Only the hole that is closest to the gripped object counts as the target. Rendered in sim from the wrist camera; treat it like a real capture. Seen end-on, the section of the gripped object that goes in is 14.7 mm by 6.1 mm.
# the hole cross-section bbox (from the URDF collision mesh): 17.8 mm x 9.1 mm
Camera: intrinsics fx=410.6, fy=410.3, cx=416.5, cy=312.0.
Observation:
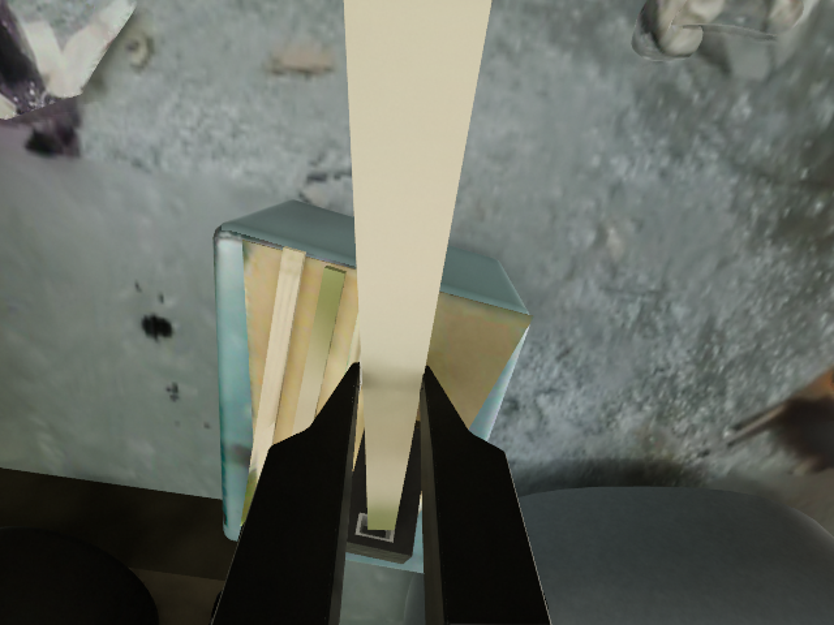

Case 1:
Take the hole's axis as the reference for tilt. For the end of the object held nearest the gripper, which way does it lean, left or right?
left

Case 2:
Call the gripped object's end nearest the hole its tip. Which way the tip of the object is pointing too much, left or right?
It points too much to the right.

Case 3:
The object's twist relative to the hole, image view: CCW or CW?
CCW

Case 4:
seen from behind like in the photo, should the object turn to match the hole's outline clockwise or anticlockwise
clockwise

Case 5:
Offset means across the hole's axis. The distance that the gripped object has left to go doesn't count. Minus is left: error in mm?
2.0 mm
